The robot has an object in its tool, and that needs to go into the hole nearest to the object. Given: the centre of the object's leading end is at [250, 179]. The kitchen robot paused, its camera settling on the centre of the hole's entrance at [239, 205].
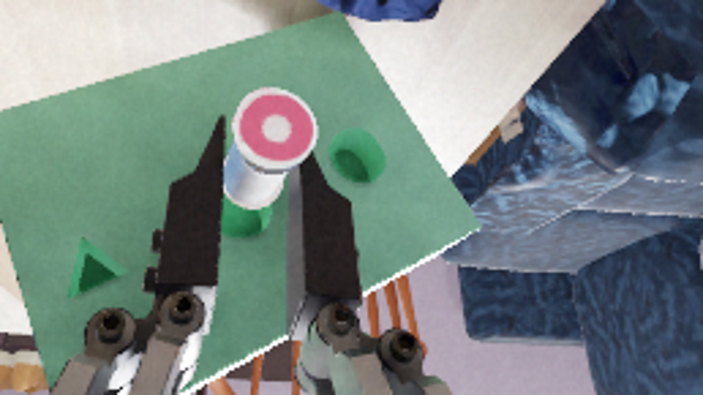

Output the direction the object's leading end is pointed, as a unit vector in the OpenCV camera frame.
[-0.21, 0.40, 0.89]
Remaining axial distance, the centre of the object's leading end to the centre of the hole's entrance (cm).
Hard to tell at this size: roughly 0.4 to 2.6 cm. A closer look would settle it.
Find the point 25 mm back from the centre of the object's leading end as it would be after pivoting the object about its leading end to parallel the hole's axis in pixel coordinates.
[263, 147]
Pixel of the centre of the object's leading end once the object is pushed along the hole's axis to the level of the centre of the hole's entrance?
[241, 199]
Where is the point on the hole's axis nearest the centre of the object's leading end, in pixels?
[248, 185]
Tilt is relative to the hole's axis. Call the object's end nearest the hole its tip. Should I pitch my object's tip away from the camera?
No.
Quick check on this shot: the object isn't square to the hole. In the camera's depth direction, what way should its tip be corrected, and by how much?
Toward the camera, 8°
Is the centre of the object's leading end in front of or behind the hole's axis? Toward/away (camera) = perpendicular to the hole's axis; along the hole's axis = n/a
Behind
